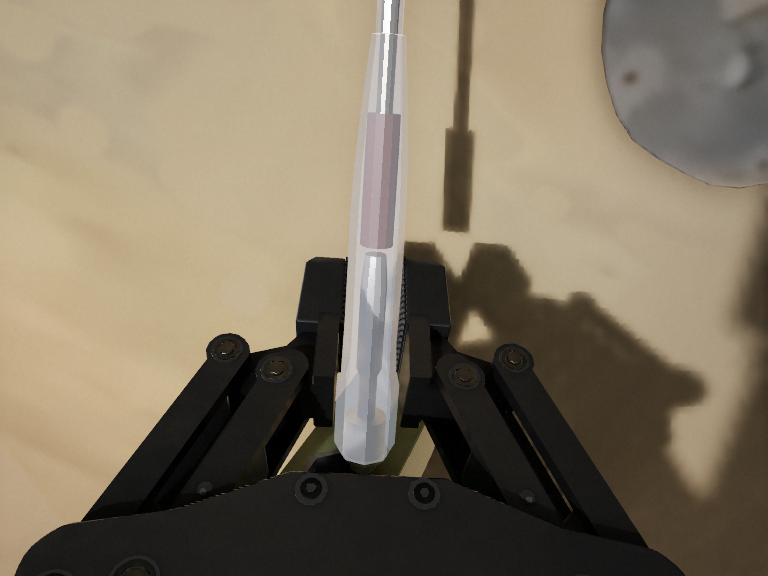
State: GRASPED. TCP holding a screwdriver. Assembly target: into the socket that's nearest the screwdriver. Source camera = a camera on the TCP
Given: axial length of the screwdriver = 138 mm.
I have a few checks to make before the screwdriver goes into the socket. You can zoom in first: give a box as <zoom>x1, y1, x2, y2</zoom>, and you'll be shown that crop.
<zoom>210, 306, 480, 576</zoom>
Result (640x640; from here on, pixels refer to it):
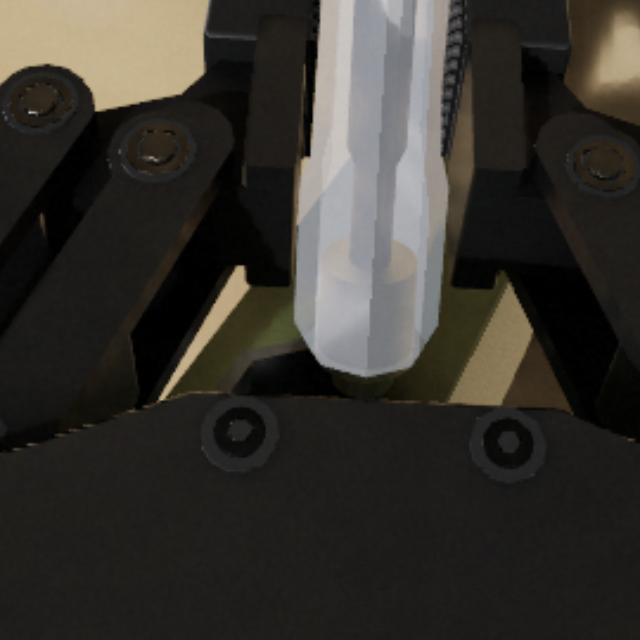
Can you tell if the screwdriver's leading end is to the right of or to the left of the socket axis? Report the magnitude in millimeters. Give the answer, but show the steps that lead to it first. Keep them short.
Leading end at [362, 383], socket at [303, 402]
Gap along the axis ≈ 0.9 mm
Pushed straight in, it lands at [361, 390]
Its miss has a component of 56.1 px right
Scale that way ≈ 10.17 px/mm
Offset = 56.1 / 10.17 = 5.5 mm
So: right, 5.5 mm
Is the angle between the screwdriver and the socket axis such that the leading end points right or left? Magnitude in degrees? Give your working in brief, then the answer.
Leading end at [362, 383]
30 mm back along its center line: [379, 107]
If it were straight, that would be at [396, 131]
The difference has a component of 20.0 px left
At about 11.02 px/mm, that's 20.0 / 11.02 = 1.8 mm
Its back end leans asin(1.8 / 30) = 3° that way, so its leading end points right
So: right, 3°
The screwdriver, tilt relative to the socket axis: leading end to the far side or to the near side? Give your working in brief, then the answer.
If it were straight, the screwdriver would be seen about 47° from end-on
It's seen about 55° from end-on
Its back end leans 55 - 47 = 8° to the far side, so its leading end points to the near side
So: near side
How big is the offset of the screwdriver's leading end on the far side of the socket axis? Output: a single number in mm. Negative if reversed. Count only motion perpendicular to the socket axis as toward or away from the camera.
+2.5
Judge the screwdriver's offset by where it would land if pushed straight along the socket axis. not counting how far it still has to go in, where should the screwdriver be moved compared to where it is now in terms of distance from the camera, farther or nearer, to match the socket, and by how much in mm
nearer, 2.5 mm
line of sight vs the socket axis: 46°
